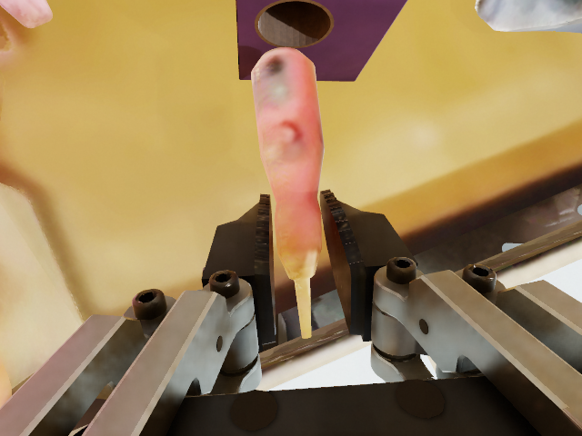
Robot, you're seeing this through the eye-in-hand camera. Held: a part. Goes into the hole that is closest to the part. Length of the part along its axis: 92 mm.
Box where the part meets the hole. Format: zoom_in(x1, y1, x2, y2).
zoom_in(110, 0, 470, 360)
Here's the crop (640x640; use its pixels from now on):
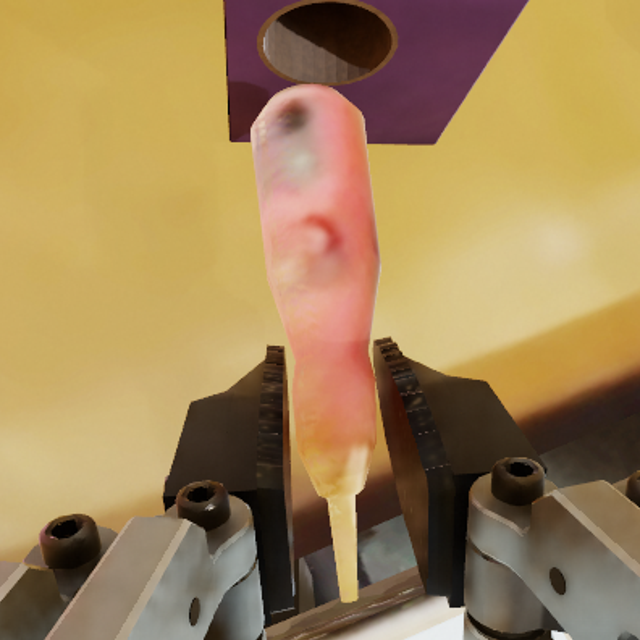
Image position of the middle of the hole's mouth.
(328, 46)
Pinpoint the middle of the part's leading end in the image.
(305, 105)
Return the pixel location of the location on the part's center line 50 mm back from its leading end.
(331, 365)
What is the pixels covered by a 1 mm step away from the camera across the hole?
3.1
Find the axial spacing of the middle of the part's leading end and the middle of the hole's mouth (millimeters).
9.2 mm
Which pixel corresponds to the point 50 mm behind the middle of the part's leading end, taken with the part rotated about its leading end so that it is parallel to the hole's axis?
(314, 367)
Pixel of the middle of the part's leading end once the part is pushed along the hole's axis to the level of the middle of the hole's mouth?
(303, 59)
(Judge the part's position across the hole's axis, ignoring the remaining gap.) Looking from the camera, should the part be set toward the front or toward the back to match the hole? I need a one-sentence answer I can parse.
It should be set toward the front.
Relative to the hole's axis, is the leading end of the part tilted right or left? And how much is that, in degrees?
Left, 4°
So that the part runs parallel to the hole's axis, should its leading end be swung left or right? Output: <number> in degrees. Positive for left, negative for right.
-4
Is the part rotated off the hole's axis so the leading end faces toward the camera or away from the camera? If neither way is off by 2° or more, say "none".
none
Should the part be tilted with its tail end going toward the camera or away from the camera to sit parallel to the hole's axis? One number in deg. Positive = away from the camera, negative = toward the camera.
1
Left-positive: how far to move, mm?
-4.7 mm
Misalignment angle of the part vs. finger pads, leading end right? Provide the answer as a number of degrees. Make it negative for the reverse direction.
-2
